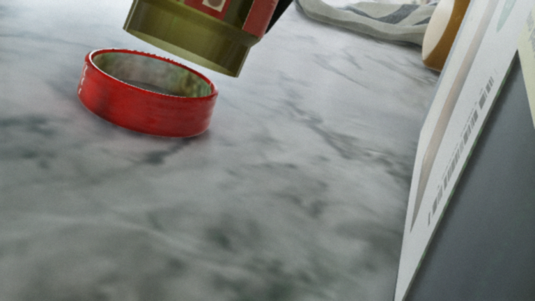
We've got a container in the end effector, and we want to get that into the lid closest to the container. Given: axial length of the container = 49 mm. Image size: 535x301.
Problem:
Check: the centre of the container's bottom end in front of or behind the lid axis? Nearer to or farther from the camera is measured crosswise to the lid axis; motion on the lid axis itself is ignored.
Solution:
behind
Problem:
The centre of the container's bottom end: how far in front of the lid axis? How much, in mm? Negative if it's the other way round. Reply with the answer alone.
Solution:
-2.8
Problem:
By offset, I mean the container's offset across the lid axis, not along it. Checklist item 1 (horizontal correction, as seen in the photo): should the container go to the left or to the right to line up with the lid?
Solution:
Left
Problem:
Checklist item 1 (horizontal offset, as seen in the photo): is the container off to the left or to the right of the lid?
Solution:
Right
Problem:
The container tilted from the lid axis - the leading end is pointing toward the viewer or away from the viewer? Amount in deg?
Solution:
10° toward
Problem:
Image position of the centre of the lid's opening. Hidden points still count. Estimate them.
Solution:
(154, 71)
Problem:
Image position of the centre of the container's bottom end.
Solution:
(181, 53)
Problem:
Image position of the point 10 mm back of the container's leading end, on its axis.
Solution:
(193, 24)
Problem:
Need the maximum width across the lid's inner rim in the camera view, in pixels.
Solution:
128
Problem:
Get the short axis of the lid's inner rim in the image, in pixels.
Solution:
36
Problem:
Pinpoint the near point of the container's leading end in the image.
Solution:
(183, 58)
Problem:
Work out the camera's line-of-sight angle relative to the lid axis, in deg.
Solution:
73
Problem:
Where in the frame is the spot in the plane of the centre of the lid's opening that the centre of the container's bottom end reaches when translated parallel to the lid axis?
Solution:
(175, 75)
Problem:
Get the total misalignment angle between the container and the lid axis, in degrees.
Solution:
12
